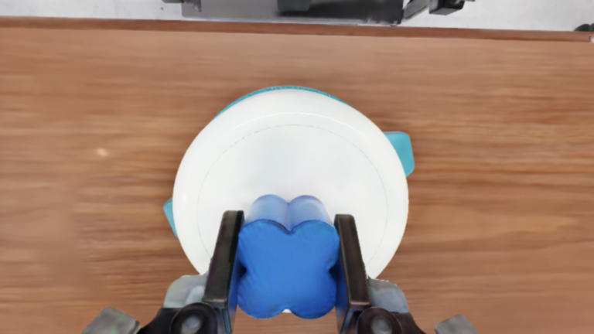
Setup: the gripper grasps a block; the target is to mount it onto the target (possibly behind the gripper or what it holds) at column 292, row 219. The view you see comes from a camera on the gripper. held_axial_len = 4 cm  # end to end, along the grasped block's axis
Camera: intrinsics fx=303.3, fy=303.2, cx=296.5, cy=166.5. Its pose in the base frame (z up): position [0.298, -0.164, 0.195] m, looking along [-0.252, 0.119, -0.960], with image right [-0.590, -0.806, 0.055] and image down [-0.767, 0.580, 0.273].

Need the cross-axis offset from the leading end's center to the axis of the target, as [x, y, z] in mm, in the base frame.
[2.1, -5.1, 0.0]
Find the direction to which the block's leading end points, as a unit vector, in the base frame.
[-0.13, 0.07, -0.99]
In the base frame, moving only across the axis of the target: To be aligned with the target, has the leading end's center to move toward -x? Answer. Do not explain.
no
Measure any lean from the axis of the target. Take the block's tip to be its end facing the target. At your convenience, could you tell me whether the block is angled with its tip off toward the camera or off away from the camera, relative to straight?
Away
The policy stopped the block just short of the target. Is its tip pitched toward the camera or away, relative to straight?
Its tip is pitched away from the camera.
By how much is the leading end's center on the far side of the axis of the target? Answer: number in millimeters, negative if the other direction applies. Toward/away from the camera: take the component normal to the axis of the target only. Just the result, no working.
+4.5
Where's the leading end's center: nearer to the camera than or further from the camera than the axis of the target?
further
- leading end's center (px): (287, 231)
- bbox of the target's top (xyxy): [177, 105, 403, 313]
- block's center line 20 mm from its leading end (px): (287, 248)
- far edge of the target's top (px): (299, 313)
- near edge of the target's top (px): (285, 104)
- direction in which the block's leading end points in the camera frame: [-0.04, -0.13, 0.99]
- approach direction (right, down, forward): [-0.05, -0.27, 0.96]
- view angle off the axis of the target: 26 degrees
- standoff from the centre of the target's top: 3.3 mm
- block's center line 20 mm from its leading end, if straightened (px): (288, 255)
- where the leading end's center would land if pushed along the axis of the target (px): (287, 228)
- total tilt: 9 degrees
